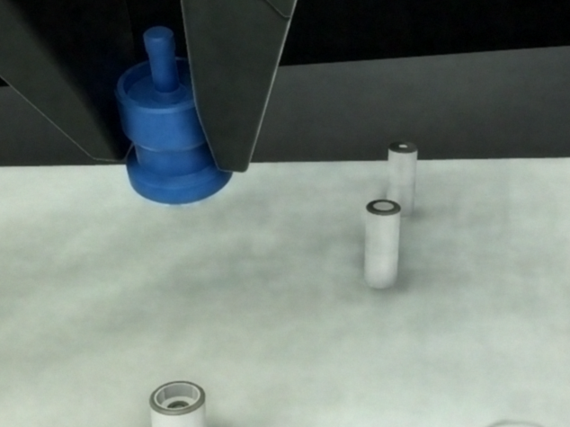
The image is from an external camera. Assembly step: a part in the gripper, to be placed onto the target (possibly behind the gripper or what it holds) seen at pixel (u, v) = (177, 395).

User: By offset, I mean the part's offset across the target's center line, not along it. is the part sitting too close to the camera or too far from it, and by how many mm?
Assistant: too far from the camera, 5.2 mm
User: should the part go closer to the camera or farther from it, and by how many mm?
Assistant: closer to the camera, 5.2 mm
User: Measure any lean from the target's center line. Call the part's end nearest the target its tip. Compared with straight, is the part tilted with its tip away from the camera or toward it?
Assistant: It's tilted with its tip away from the camera.
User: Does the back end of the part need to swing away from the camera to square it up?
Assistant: Yes
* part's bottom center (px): (182, 173)
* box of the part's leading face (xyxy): [129, 143, 233, 206]
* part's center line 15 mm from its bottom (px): (166, 82)
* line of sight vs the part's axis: 52.9 degrees
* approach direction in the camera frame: [-0.04, 0.89, 0.46]
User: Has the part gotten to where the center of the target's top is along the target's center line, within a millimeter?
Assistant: no
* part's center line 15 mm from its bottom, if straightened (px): (174, 69)
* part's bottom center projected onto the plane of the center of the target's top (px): (195, 374)
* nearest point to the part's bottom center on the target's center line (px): (160, 189)
